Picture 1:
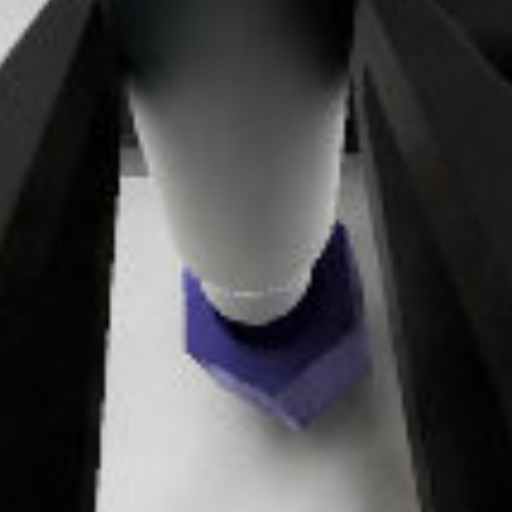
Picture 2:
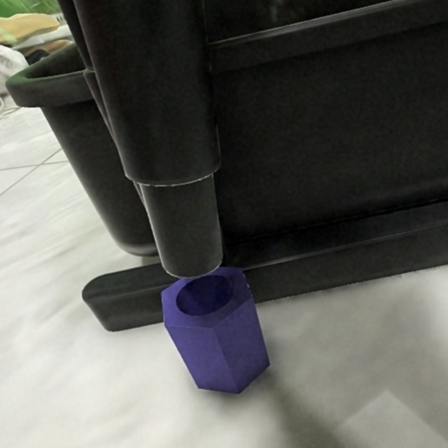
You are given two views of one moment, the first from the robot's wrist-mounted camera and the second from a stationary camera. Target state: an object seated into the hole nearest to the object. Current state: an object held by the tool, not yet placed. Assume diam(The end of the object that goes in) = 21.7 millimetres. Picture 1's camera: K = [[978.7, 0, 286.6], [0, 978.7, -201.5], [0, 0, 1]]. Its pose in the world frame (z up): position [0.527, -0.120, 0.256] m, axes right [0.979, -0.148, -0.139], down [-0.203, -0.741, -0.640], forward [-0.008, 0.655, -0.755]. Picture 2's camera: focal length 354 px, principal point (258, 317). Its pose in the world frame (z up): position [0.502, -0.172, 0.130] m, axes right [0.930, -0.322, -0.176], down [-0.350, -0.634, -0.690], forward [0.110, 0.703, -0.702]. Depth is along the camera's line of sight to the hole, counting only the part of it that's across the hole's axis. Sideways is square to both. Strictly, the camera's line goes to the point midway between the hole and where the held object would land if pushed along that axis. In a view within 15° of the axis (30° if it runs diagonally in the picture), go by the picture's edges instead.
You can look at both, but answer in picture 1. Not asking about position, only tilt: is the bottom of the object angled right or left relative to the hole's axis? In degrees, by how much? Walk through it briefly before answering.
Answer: Bottom at (254, 262)
50 mm back along its center line: (246, 166)
If it were straight, that would be at (201, 170)
The difference has a component of 40.8 px right
At about 6.76 px/mm, that's 40.8 / 6.76 = 6.0 mm
Its rear end leans asin(6.0 / 50) = 7° that way, so its bottom points left
Answer: left, 7 degrees
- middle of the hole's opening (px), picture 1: (266, 284)
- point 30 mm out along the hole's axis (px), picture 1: (240, 240)
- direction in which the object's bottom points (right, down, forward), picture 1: [0.00, 0.65, 0.76]
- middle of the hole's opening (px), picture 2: (204, 294)
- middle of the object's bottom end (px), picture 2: (193, 261)
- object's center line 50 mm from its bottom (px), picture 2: (161, 102)
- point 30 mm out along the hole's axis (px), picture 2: (179, 227)
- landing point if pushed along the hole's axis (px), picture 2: (205, 294)
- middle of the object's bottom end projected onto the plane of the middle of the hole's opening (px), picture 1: (267, 285)
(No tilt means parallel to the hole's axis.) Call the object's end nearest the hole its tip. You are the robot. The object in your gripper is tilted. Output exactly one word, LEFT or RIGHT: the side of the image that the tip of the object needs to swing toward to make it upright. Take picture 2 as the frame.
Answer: RIGHT
